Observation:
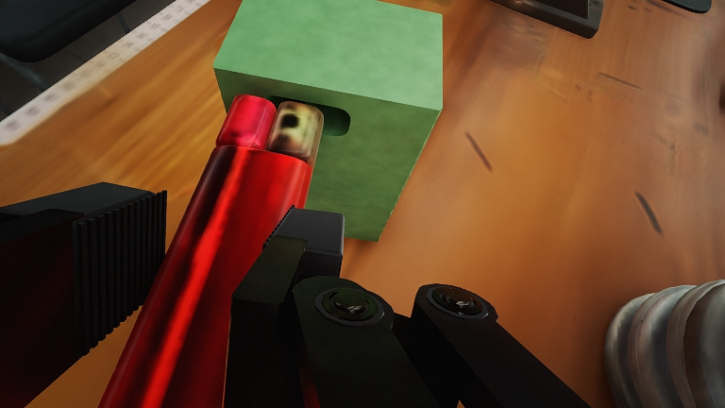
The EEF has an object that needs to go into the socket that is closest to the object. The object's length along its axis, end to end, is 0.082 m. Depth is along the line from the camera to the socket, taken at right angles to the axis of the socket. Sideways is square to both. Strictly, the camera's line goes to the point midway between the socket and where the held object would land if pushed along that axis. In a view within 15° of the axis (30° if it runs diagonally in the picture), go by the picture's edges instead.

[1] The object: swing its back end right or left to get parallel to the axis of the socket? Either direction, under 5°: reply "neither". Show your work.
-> Leading end at (281, 112)
50 mm back along its center line: (209, 322)
If it were straight, that would be at (216, 329)
The difference has a component of 7.0 px left
At about 6.4 px/mm, that's 7.0 / 6.4 = 1.1 mm
Its back end leans asin(1.1 / 50) = 1° that way, so its leading end points right
Answer: neither
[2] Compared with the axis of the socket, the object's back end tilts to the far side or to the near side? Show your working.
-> If it were straight, the object would be seen about 50° from end-on
It's seen about 44° from end-on
Its back end leans 50 - 44 = 6° to the near side, so its leading end points to the far side
Answer: near side
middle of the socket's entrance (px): (306, 117)
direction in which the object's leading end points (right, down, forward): [0.09, -0.82, 0.57]
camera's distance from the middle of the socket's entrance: 8.9 cm
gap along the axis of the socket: 1.0 mm
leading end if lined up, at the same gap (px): (305, 120)
